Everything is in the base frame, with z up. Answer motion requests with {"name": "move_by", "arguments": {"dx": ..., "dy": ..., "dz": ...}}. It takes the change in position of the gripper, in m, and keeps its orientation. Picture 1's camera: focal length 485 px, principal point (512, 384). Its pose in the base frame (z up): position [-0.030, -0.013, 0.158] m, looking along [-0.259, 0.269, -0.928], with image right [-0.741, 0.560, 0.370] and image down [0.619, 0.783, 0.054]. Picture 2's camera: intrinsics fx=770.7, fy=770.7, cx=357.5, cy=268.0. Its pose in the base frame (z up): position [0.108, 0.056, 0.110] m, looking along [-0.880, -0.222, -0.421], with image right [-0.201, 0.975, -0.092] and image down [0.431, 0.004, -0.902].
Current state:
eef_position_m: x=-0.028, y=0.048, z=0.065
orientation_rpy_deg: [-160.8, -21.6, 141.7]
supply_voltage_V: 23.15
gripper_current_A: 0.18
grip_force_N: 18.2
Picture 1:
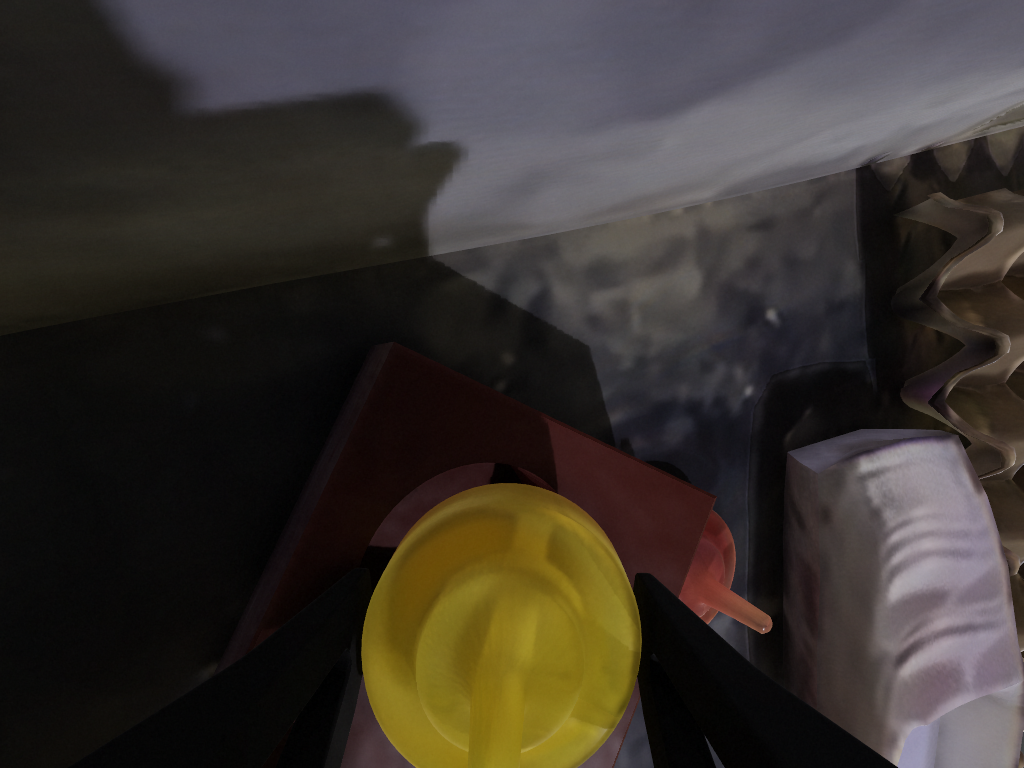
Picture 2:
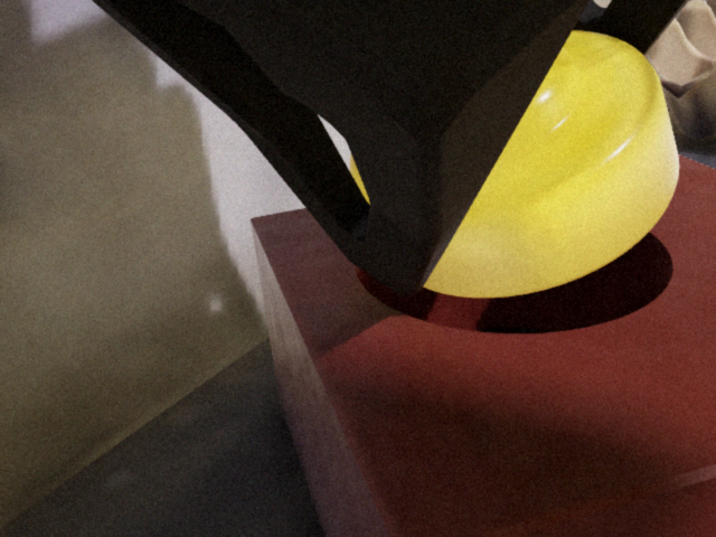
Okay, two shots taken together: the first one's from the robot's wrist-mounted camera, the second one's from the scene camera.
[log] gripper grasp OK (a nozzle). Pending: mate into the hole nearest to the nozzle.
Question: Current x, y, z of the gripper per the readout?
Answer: x=-0.028, y=0.048, z=0.065
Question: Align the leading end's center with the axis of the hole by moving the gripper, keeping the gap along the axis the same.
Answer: {"name": "move_by", "arguments": {"dx": 0.001, "dy": -0.002, "dz": 0.000}}
